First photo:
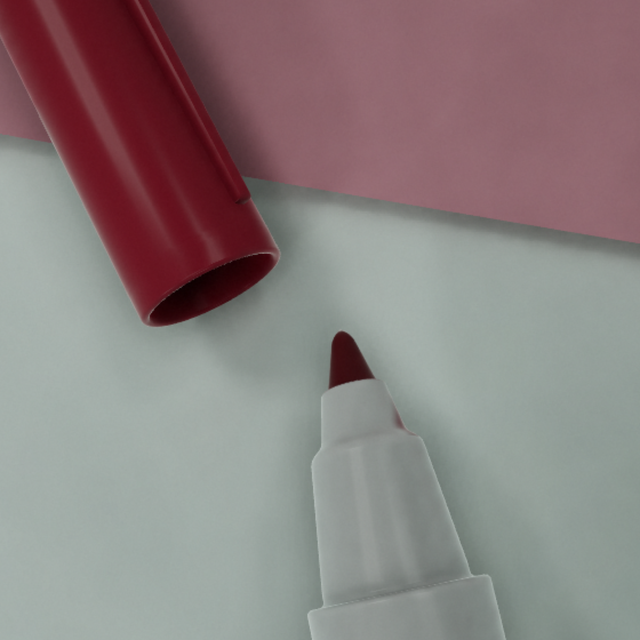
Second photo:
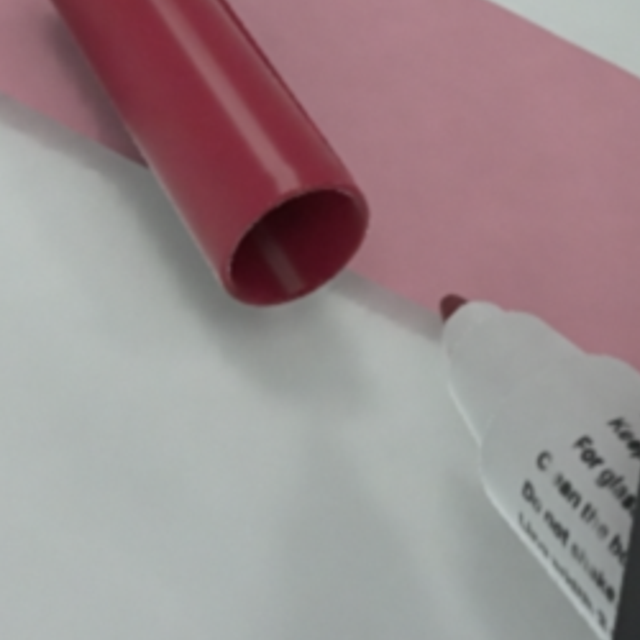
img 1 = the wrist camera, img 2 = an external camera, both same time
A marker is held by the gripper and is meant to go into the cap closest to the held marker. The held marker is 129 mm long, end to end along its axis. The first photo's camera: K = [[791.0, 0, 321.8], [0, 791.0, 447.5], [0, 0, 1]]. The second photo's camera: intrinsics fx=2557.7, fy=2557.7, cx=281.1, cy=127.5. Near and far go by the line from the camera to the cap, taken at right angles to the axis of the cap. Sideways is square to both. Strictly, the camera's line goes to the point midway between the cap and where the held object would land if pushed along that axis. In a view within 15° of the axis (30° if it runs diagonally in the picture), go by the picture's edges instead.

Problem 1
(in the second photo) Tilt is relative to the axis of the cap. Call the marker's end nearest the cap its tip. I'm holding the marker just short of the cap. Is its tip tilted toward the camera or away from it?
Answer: Away from the camera.
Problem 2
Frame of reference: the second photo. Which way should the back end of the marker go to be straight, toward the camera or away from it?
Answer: Away from the camera, by 19°.
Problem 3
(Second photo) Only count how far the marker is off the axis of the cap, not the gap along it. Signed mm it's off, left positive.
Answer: -8 mm
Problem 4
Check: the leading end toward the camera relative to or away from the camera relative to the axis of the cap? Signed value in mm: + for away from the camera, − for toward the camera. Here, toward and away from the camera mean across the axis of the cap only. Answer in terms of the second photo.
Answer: 6
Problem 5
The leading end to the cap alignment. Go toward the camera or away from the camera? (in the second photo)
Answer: toward
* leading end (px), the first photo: [339, 328]
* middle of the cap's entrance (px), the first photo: [213, 290]
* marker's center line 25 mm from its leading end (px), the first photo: [397, 592]
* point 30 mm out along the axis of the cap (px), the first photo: [351, 554]
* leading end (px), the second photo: [444, 298]
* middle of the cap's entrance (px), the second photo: [297, 247]
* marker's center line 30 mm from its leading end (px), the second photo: [593, 468]
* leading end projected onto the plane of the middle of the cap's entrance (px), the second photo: [392, 226]
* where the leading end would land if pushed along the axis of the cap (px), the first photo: [291, 235]
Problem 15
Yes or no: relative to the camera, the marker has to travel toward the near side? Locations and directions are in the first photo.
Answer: No
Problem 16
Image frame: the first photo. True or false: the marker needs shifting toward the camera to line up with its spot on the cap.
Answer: False
